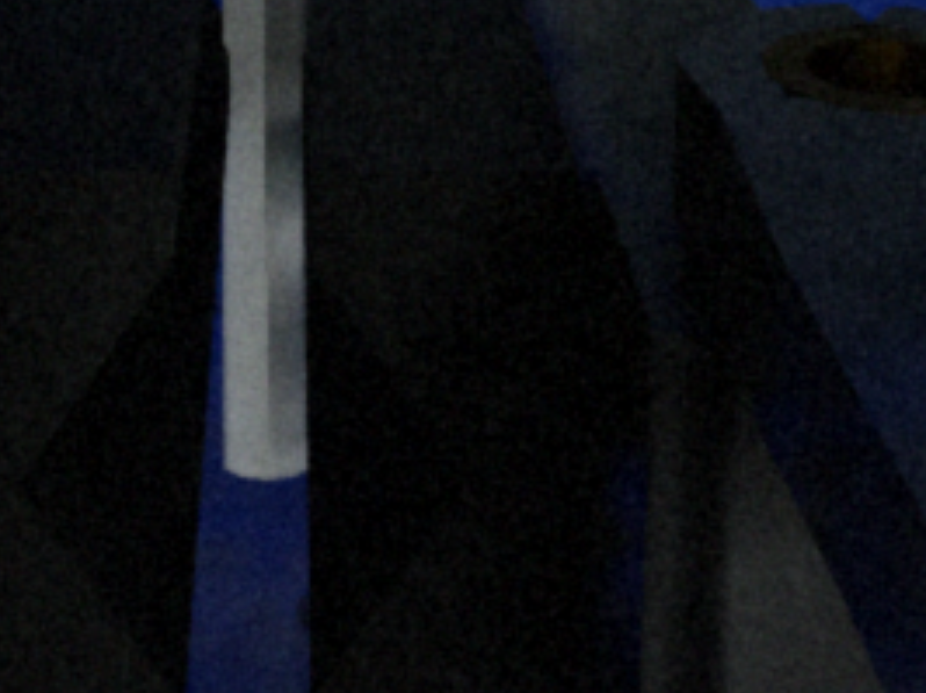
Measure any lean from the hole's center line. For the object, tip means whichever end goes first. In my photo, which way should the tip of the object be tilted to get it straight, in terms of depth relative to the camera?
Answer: Away from the camera

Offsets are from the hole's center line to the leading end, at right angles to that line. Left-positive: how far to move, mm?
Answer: -4.9 mm

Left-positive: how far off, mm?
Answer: 4.9 mm

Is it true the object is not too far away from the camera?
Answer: No

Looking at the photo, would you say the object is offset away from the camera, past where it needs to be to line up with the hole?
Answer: Yes

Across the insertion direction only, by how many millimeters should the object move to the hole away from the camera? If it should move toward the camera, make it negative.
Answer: -4.4 mm
